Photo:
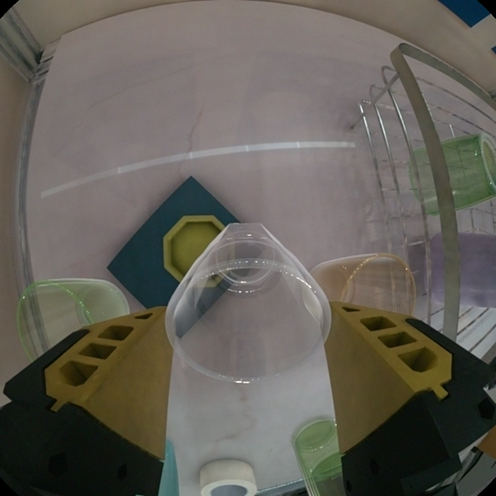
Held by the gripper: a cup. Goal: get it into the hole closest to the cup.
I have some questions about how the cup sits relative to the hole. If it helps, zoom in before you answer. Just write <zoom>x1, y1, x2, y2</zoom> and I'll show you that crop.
<zoom>90, 180, 320, 410</zoom>
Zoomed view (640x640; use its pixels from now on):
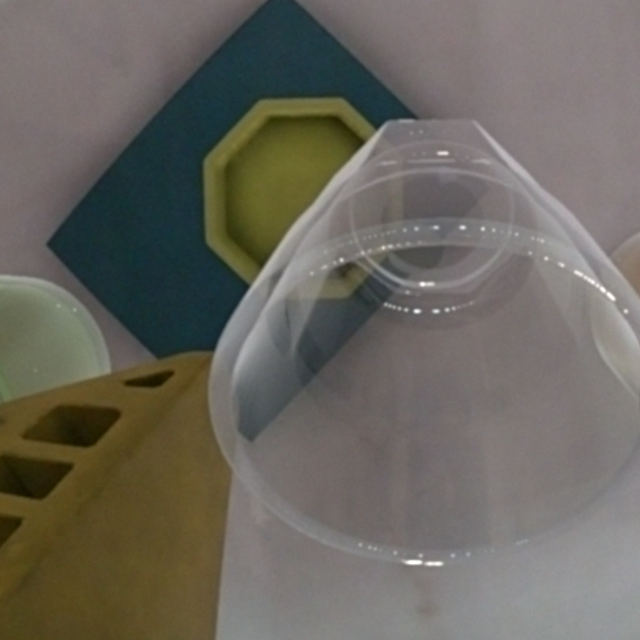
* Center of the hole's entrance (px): (302, 198)
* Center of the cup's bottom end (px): (431, 211)

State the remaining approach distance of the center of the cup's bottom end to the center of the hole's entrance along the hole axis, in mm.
Unclear from nearly end-on: about 13 to 32 mm. A look from the side would help.
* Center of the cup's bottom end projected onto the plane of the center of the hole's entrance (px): (416, 208)
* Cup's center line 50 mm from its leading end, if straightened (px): (479, 219)

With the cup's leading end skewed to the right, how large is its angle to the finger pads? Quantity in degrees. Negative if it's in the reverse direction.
-1

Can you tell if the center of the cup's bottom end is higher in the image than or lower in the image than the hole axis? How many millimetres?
Lower, 2.5 mm

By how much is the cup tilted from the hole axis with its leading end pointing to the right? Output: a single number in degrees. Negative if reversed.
+7

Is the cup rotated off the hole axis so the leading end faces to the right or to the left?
Right

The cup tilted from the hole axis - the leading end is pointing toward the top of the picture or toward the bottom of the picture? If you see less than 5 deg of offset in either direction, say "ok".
Up

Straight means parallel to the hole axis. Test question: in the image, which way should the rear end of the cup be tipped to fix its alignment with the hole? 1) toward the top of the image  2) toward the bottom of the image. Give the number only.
1
